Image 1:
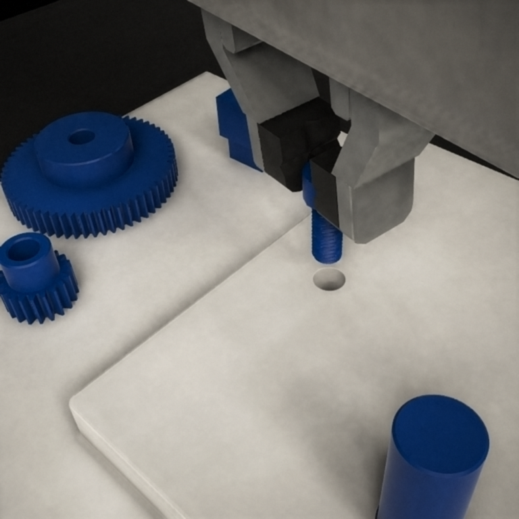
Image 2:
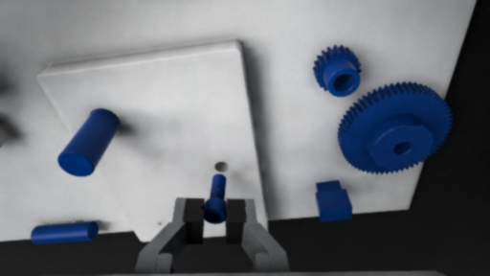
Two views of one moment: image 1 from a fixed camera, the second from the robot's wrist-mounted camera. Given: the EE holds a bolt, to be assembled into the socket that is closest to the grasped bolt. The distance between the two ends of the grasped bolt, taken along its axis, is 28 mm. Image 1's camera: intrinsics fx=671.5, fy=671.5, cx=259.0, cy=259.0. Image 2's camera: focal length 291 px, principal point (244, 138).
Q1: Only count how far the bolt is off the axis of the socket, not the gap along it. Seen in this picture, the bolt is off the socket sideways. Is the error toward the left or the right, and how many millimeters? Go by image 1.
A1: Toward the left, 0.9 mm

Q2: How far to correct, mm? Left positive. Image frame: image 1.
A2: -0.9 mm

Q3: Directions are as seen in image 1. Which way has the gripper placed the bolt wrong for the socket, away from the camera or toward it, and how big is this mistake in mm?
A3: Toward the camera, 1.6 mm.

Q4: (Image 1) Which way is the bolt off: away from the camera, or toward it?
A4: toward
